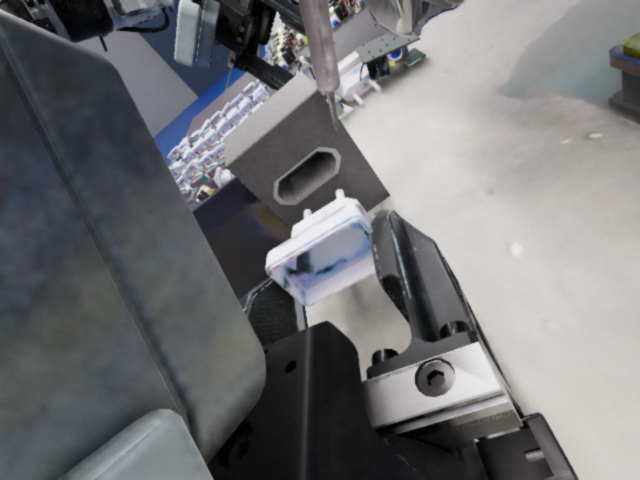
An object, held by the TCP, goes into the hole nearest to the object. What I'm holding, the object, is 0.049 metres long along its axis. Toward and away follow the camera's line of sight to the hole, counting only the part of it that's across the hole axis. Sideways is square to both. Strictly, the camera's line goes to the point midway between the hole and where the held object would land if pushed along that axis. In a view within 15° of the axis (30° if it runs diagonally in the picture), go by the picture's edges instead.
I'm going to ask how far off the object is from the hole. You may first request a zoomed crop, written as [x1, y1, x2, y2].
[210, 100, 410, 300]
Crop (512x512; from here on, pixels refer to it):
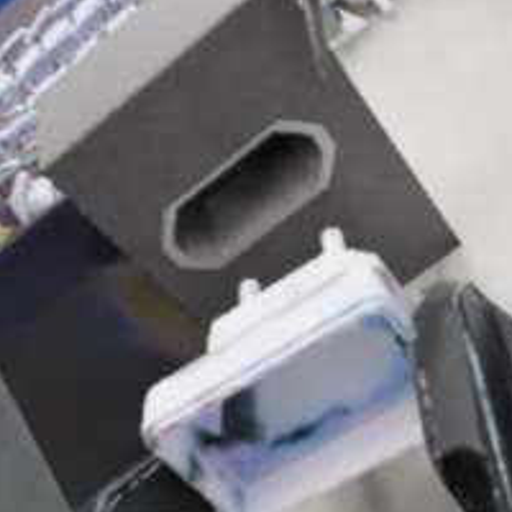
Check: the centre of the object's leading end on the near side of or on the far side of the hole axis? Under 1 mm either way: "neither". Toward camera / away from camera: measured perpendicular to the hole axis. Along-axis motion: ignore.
Far side
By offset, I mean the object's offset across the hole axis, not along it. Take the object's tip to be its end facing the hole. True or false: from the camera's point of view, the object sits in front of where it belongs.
False
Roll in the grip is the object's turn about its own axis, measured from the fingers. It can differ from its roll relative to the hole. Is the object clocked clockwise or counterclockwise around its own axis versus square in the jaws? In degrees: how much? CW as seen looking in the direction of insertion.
1 deg counterclockwise
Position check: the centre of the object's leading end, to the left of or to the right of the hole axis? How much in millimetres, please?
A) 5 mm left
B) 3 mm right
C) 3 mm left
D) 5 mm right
B
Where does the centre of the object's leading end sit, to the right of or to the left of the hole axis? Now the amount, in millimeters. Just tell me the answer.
3 mm right
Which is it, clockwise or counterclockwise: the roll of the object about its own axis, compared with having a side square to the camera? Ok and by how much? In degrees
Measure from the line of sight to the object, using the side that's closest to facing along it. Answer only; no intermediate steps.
30 deg counterclockwise
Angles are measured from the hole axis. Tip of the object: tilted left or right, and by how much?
Right by 10°
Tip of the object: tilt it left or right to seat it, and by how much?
Left by 10°
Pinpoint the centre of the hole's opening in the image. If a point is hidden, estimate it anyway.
(247, 197)
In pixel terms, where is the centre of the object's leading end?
(289, 258)
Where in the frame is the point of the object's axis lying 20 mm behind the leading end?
(295, 317)
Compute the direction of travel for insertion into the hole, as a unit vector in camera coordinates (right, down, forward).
[-0.22, -0.58, 0.78]
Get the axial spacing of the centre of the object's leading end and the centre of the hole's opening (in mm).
24
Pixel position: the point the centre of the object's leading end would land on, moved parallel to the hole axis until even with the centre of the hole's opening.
(264, 204)
